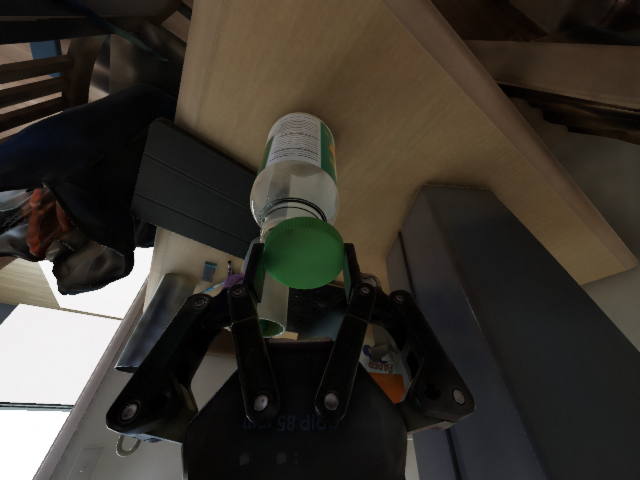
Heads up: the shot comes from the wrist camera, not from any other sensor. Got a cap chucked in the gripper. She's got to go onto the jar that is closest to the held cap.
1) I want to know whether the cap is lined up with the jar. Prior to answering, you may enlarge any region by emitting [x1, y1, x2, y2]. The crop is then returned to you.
[210, 160, 370, 320]
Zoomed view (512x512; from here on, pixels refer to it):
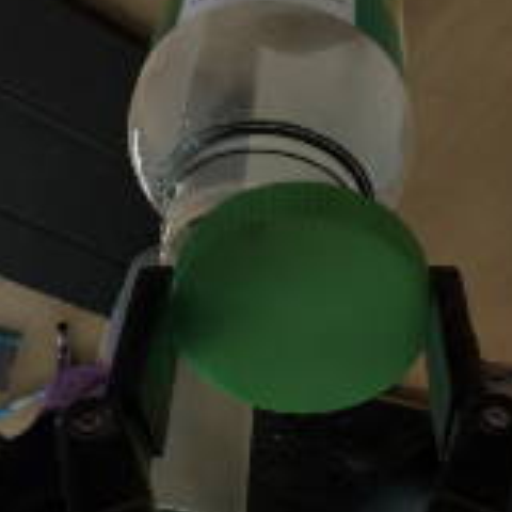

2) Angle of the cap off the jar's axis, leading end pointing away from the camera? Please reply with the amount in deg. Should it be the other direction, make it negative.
14

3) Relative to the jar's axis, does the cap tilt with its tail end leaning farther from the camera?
No

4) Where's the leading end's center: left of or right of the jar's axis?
Right

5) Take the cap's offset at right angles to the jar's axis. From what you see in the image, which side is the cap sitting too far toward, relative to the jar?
The right

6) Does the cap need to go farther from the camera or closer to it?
Farther from the camera, by 4 mm.

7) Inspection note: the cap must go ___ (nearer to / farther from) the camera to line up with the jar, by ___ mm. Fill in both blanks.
Farther from, 4 mm
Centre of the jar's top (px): (260, 270)
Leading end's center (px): (303, 291)
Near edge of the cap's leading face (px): (314, 181)
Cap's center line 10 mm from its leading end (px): (301, 319)
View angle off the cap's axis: 39 degrees
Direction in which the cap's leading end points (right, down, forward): [-0.03, -0.58, 0.81]
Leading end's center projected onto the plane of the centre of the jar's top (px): (304, 263)
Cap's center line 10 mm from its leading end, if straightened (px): (301, 327)
